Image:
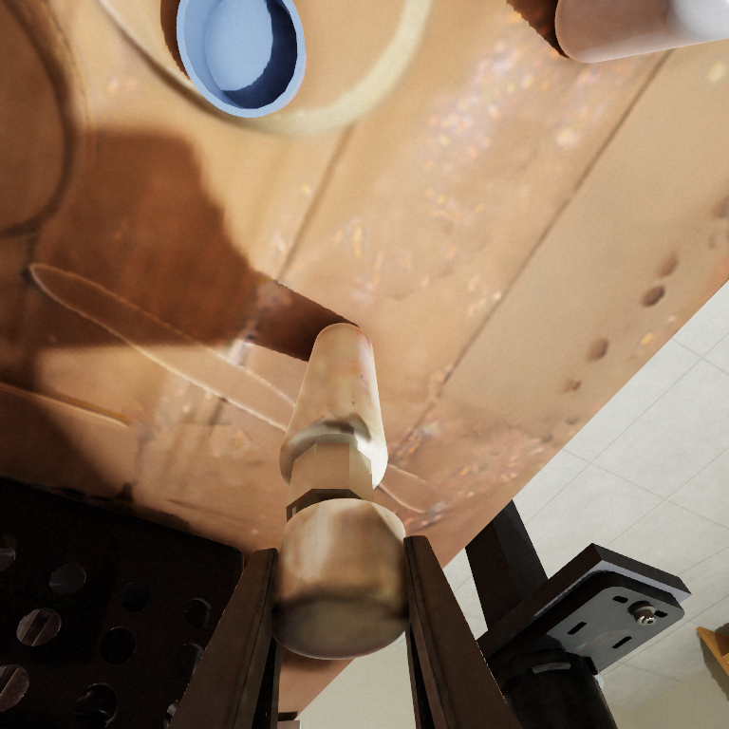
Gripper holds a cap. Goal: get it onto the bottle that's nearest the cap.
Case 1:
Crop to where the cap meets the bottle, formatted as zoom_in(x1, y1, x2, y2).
zoom_in(220, 420, 490, 690)
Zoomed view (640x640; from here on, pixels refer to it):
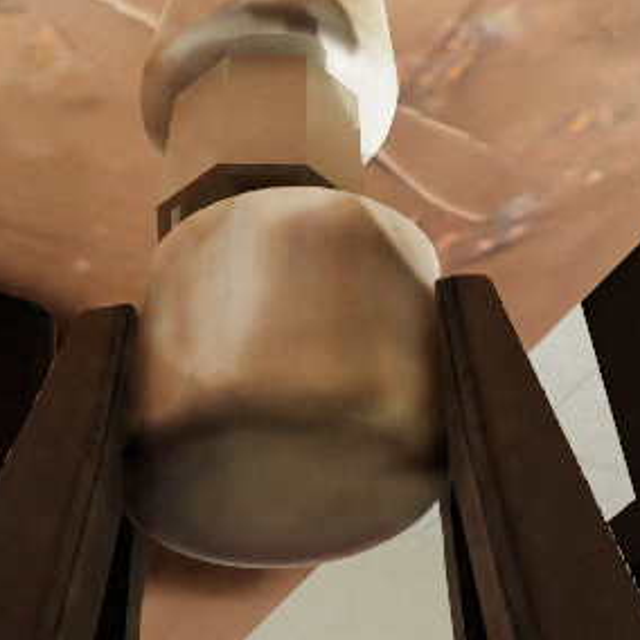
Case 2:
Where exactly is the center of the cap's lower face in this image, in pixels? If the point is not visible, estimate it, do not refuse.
(294, 271)
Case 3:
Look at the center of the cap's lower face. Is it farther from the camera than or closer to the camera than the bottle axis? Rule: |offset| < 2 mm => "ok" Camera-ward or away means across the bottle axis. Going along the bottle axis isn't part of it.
Closer
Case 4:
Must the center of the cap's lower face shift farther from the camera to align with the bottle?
Yes
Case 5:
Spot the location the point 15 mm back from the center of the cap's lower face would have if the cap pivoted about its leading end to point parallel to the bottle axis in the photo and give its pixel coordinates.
(292, 424)
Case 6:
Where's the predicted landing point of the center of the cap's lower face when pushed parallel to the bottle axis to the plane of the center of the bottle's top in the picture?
(295, 219)
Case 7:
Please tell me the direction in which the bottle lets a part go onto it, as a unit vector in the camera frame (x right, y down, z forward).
[-0.03, -0.49, 0.87]
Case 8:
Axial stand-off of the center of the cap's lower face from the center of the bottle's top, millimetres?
6.3 mm
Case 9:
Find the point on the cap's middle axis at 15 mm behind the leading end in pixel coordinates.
(288, 432)
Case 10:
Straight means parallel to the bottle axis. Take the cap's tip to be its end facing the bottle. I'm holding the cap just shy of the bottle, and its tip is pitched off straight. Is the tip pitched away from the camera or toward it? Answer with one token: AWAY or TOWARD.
TOWARD
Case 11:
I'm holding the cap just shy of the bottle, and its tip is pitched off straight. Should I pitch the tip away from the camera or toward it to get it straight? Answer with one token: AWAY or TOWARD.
AWAY
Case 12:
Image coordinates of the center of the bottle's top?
(260, 237)
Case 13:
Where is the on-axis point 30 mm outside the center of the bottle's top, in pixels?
(244, 557)
